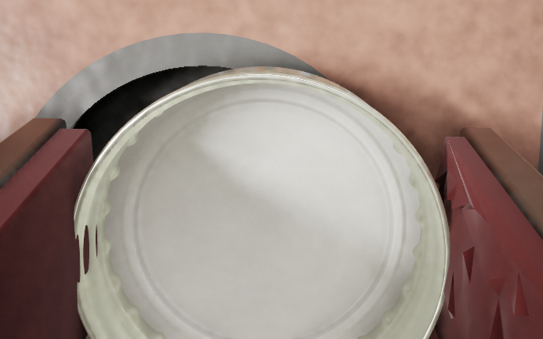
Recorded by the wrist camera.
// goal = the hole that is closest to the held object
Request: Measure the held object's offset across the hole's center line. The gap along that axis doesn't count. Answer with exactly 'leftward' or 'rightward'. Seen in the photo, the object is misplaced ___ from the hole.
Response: rightward
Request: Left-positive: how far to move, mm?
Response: 7.2 mm
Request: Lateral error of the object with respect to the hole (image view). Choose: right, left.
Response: Right
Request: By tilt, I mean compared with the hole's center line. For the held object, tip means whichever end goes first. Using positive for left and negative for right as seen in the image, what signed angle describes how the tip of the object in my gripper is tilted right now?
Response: -6.5°
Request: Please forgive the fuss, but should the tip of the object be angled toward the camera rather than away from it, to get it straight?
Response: Yes
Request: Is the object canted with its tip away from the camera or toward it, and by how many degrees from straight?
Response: Tip away from the camera, 2.3°
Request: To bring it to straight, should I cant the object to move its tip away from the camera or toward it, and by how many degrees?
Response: Tip toward the camera, 2.3°
